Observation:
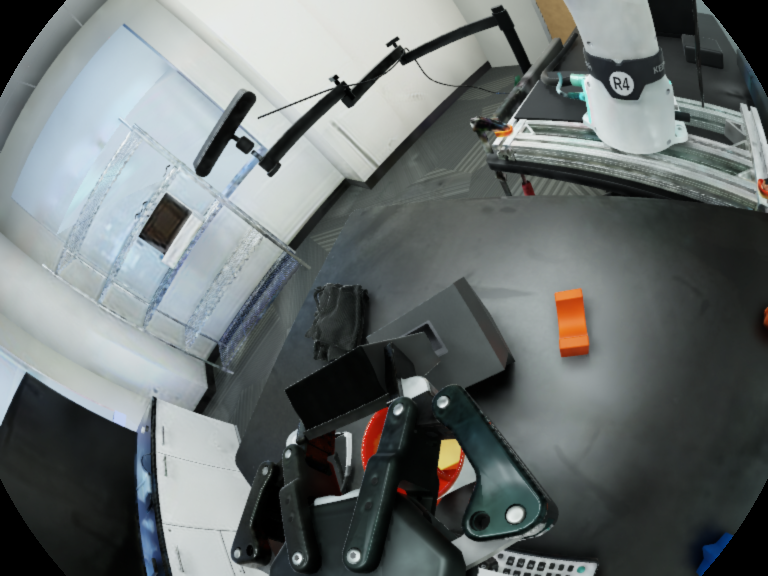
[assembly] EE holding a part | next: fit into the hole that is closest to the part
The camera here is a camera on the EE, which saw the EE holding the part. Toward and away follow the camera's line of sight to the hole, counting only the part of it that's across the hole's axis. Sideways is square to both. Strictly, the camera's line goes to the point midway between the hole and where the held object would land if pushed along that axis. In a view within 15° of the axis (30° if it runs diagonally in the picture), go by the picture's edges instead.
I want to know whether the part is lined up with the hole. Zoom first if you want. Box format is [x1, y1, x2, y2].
[270, 270, 500, 500]
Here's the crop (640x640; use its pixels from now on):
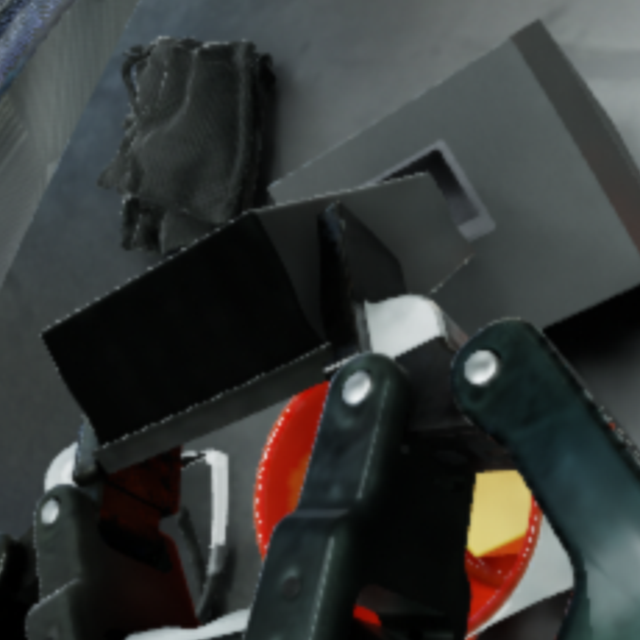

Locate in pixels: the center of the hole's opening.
(398, 222)

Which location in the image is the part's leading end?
(381, 251)

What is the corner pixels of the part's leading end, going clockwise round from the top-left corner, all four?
(292, 249), (429, 169), (477, 252), (335, 328)

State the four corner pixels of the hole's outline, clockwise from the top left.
(316, 216), (438, 147), (486, 227), (361, 288)

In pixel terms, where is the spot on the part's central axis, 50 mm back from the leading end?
(326, 280)

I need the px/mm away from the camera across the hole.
2.6

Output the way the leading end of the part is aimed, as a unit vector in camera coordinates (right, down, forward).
[0.35, 0.09, 0.93]

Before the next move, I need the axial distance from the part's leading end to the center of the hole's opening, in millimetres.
20 mm

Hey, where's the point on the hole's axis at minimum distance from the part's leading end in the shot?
(373, 244)

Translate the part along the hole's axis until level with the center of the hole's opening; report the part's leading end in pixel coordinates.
(406, 228)

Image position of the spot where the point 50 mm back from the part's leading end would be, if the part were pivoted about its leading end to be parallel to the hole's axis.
(304, 323)

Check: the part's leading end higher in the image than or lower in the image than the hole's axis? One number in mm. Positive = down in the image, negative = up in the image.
3

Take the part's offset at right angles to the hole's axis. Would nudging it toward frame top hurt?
No

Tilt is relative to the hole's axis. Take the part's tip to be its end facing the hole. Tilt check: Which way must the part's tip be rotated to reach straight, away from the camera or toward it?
The tip must be rotated 15° toward the camera.

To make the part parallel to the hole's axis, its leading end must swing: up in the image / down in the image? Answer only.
Up
